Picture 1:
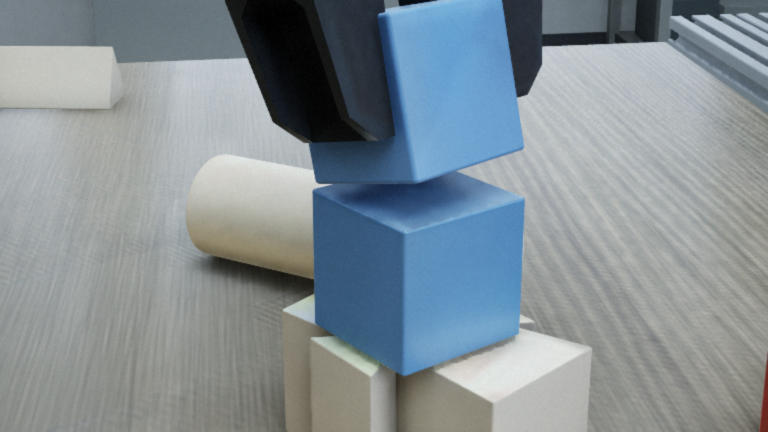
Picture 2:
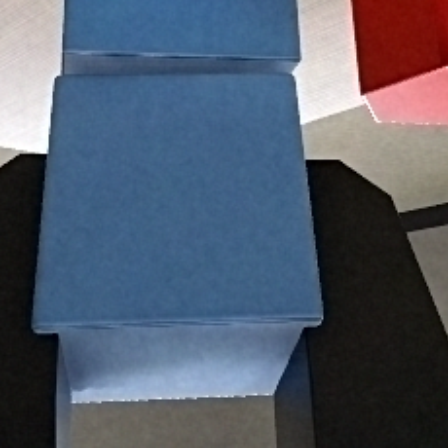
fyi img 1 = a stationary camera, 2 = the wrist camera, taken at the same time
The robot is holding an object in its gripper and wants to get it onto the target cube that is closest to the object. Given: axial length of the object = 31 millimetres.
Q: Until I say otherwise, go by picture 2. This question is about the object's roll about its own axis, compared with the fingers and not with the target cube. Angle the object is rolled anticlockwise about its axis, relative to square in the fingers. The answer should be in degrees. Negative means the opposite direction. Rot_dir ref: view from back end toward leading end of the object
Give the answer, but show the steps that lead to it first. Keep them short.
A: Across its leading end, its midline runs from [62, 132] to [282, 129]
Square in the fingers, that would run from [62, 130] to [282, 130]
So it's rolled about 1° anticlockwise
=> 1
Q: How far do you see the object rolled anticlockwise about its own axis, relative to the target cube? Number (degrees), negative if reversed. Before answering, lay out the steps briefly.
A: Across its leading end, its midline runs from [62, 132] to [282, 129]
Matched to the target cube, that would run from [62, 126] to [281, 135]
So it's rolled about 6° anticlockwise
=> 6
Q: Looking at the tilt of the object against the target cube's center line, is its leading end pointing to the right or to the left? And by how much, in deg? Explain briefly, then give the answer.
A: Leading end at [174, 130]
30 mm back along its center line: [177, 358]
If it were straight, that would be at [174, 368]
The difference has a component of 2.8 px to the right
At about 8.39 px/mm, that's 2.8 / 8.39 = 0.3 mm
Its back end leans asin(0.3 / 30) = 1° that way, so its leading end points to the left
=> Left, 1°
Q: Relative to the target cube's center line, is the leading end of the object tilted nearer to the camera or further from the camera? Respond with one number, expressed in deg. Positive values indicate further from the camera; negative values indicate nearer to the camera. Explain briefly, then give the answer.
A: If it were straight, the object would be seen about 74° from end-on
It's seen about 60° from end-on
Its back end leans 74 - 60 = 14° nearer to the camera, so its leading end points further from the camera
=> 14
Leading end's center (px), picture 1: [420, 166]
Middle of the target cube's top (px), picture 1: [417, 192]
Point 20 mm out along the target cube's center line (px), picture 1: [417, 93]
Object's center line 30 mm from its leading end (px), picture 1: [394, 13]
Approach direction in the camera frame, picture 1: [0.01, 0.94, 0.35]
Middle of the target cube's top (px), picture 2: [170, 94]
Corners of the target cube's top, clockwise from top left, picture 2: [60, 51], [304, 61], [255, 127], [58, 122]
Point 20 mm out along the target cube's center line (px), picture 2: [170, 241]
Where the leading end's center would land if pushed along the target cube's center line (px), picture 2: [174, 95]
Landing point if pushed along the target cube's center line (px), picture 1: [420, 191]
